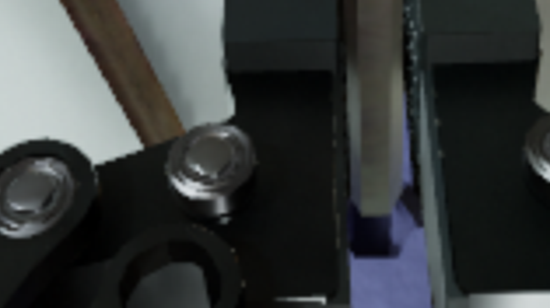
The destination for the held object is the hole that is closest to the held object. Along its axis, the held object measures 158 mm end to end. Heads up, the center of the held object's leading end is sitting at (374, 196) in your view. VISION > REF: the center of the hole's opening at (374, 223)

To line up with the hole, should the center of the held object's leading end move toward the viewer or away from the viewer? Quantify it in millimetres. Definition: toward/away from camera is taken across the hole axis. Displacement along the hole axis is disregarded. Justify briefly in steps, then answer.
Leading end at (374, 196), hole at (374, 223)
Gap along the axis ≈ 4.3 mm
Pushed straight in, it lands at (373, 222)
Its miss has a component of 0.4 px away from the viewer
Scale that way ≈ 9.12 px/mm
Offset = 0.4 / 9.12 = 0.0 mm
Final answer: 0.0 mm
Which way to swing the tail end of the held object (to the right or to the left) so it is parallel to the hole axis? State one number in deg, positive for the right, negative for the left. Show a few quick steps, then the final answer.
Leading end at (374, 196)
20 mm back along its center line: (373, 67)
If it were straight, that would be at (378, 54)
The difference has a component of 5.2 px to the left
At about 11.86 px/mm, that's 5.2 / 11.86 = 0.4 mm
Its tail end leans asin(0.4 / 20) = 1° that way, so its leading end points to the right
Final answer: 1
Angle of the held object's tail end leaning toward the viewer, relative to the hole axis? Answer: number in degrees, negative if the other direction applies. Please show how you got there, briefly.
If it were straight, the held object would be seen about 34° from end-on
It's seen about 31° from end-on
Its tail end leans 34 - 31 = 3° toward the viewer, so its leading end points away from the viewer
Final answer: 3
